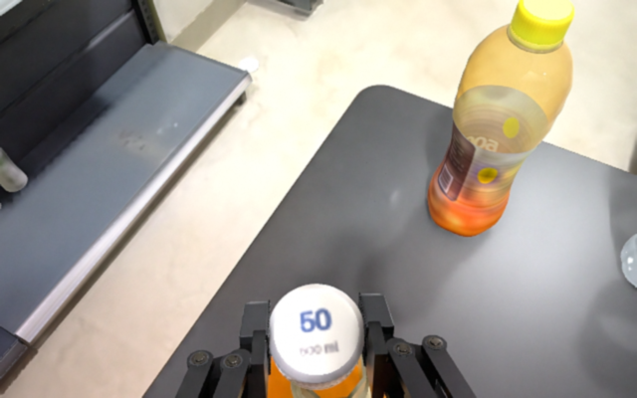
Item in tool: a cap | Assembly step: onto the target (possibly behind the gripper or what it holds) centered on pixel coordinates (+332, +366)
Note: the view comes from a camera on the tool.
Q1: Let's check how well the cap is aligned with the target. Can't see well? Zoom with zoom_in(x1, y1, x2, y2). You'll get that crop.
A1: zoom_in(210, 218, 390, 398)
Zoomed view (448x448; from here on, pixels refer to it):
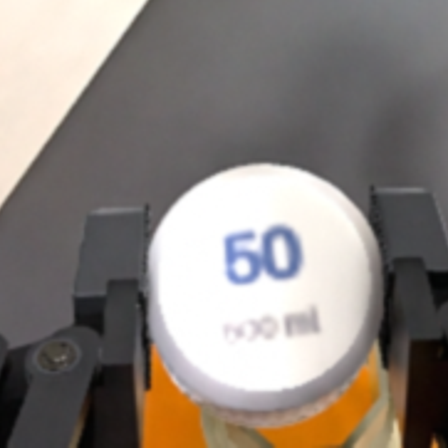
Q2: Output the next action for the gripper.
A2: Swing the cap's back end 7° away from the camera, pivoting on its lower end. Shift the cap 5.6 mm right and 5.8 mm toward the camera. Then push it straight on.
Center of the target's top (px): (303, 370)
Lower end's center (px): (263, 309)
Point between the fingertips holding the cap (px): (259, 234)
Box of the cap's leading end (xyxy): [151, 198, 375, 428]
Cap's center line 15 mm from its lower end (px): (264, 288)
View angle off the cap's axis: 10°
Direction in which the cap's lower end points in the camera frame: [-0.01, 0.44, 0.90]
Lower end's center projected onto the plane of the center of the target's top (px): (265, 332)
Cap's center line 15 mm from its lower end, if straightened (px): (261, 274)
